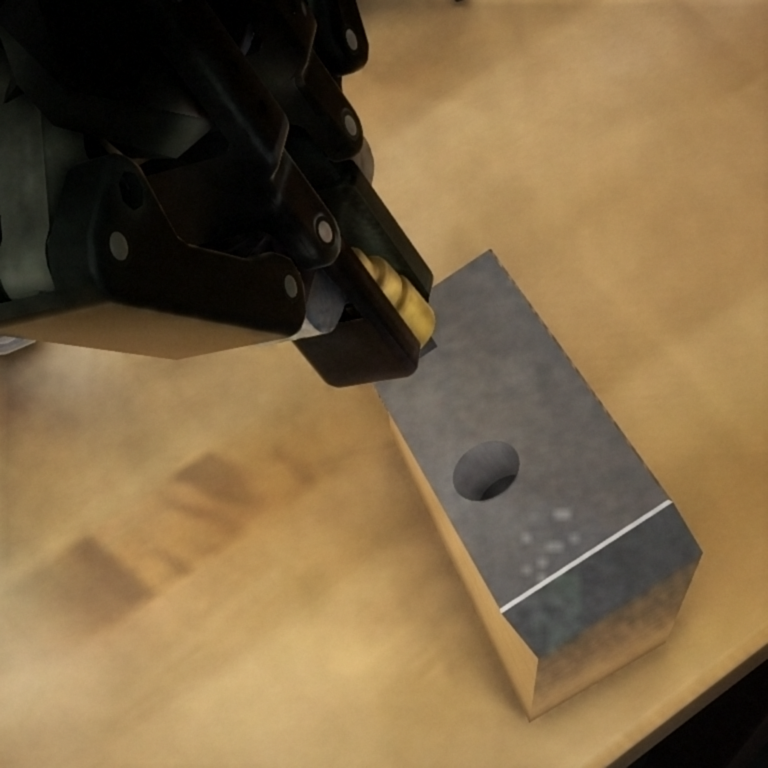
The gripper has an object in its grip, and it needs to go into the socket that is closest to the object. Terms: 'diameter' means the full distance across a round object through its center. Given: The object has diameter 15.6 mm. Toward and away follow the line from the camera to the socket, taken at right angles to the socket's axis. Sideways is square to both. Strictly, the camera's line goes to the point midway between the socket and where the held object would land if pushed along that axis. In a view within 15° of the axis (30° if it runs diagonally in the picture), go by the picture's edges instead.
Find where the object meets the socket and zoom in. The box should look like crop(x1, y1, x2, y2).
crop(280, 230, 610, 560)
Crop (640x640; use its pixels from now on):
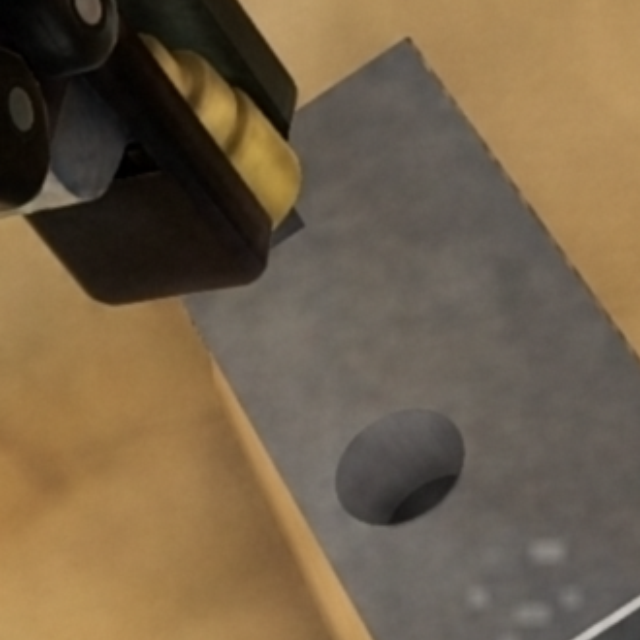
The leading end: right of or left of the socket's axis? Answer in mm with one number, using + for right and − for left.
+3.0
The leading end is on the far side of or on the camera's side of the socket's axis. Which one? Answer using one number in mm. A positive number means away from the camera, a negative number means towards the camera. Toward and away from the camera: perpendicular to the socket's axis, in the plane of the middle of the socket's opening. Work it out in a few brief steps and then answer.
Leading end at (238, 199), socket at (399, 466)
Gap along the axis ≈ 46.3 mm
Pushed straight in, it lands at (405, 432)
Its miss has a component of 23.6 px away from the camera
Scale that way ≈ 6.48 px/mm
Offset = 23.6 / 6.48 = 3.6 mm
Answer: +3.6
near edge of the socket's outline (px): (430, 510)
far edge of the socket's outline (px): (368, 424)
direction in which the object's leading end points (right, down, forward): [0.49, 0.55, 0.67]
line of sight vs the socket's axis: 41°
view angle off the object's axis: 49°
